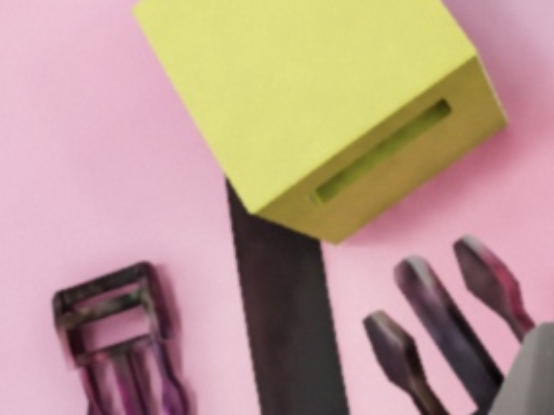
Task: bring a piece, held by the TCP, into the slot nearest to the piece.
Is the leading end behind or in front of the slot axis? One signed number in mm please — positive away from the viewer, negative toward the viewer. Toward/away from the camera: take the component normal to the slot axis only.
-20
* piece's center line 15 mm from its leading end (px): [471, 362]
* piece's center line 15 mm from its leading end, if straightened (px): [473, 361]
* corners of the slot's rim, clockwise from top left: [303, 197], [443, 97], [453, 111], [320, 206]
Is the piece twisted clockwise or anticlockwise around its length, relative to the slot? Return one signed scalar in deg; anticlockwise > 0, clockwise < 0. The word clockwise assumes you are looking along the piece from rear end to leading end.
21
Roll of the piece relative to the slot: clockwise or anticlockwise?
anticlockwise
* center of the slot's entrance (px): [380, 153]
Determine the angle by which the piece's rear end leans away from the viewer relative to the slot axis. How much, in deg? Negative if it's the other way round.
-3
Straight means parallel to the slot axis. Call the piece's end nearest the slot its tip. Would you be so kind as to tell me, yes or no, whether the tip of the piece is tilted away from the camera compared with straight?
Yes
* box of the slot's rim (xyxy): [303, 97, 453, 206]
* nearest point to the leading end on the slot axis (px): [452, 260]
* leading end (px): [405, 261]
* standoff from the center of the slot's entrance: 19 mm
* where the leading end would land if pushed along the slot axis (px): [323, 138]
